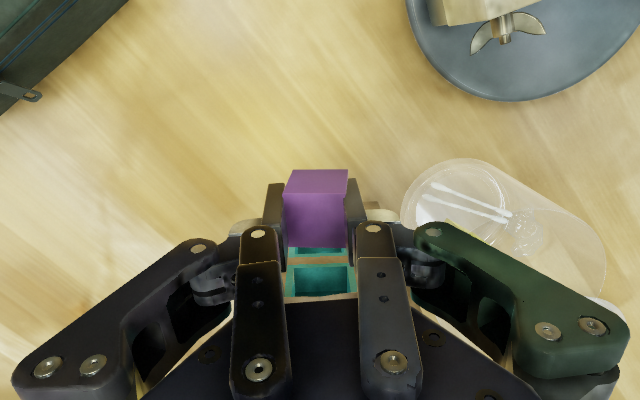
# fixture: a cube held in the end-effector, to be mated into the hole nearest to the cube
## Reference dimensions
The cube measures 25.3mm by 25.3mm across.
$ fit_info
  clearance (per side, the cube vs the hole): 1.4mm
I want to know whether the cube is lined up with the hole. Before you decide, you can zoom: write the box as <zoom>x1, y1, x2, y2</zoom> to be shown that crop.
<zoom>220, 110, 460, 350</zoom>
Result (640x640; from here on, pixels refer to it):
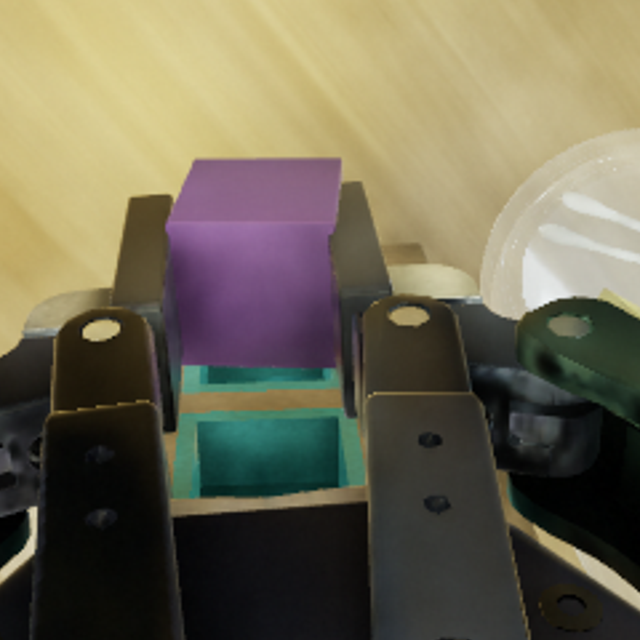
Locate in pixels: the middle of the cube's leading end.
(266, 326)
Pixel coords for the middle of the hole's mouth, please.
(268, 461)
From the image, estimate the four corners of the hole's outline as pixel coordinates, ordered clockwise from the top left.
(195, 421), (338, 416), (352, 506), (188, 512)
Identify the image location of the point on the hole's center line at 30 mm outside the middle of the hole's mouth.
(263, 316)
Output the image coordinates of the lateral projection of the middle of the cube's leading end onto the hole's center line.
(263, 314)
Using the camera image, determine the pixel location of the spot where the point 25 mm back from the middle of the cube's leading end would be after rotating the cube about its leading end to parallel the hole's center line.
(261, 187)
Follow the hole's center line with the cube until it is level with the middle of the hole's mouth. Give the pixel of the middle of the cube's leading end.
(271, 475)
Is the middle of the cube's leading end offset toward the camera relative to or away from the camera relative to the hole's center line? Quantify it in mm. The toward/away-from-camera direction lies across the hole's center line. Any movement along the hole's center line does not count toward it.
Toward, 4.5 mm
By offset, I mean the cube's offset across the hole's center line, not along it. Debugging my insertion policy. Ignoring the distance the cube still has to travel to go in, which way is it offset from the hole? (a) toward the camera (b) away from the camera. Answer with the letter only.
a
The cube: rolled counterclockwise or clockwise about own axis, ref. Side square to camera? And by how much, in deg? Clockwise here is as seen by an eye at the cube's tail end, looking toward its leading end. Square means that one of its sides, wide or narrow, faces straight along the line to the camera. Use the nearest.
Clockwise, 7.9°
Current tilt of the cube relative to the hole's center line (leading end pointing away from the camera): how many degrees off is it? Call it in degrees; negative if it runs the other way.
4.0
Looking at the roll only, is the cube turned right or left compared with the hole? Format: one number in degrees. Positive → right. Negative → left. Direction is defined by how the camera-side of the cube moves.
-7.5
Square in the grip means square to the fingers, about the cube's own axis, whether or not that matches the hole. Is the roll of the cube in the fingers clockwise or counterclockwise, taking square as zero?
Clockwise
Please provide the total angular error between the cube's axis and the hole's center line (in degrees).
4.2°
